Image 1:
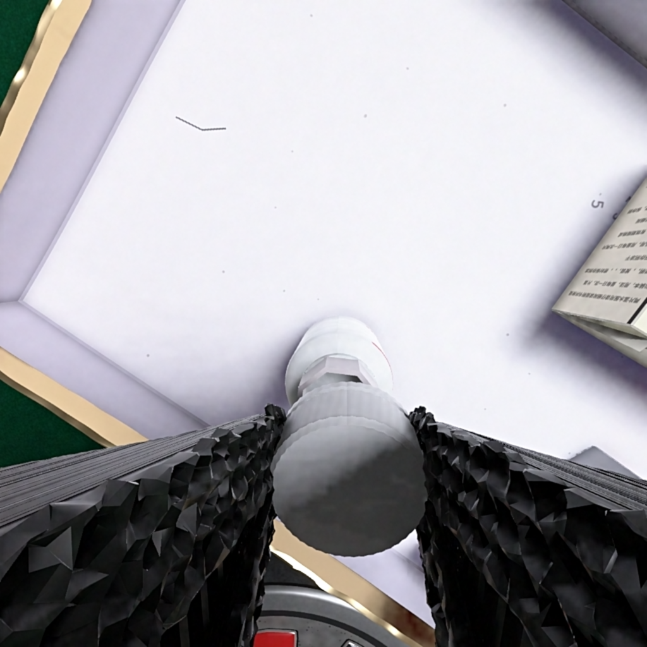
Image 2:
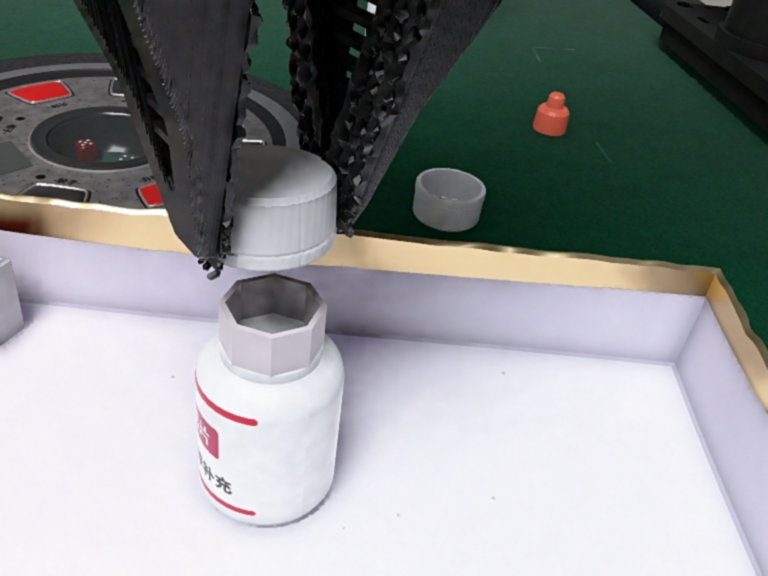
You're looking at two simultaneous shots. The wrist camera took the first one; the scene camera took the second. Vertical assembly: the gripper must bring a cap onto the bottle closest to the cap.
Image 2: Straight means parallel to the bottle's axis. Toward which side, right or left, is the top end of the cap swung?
left
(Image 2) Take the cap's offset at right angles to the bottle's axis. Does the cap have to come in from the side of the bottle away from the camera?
No
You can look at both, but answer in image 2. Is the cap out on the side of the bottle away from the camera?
No
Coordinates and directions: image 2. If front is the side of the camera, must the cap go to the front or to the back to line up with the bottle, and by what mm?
To the back, 1.3 mm.
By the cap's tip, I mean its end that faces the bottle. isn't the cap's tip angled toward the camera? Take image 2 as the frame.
yes
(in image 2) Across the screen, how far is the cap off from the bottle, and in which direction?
2.1 mm to the left
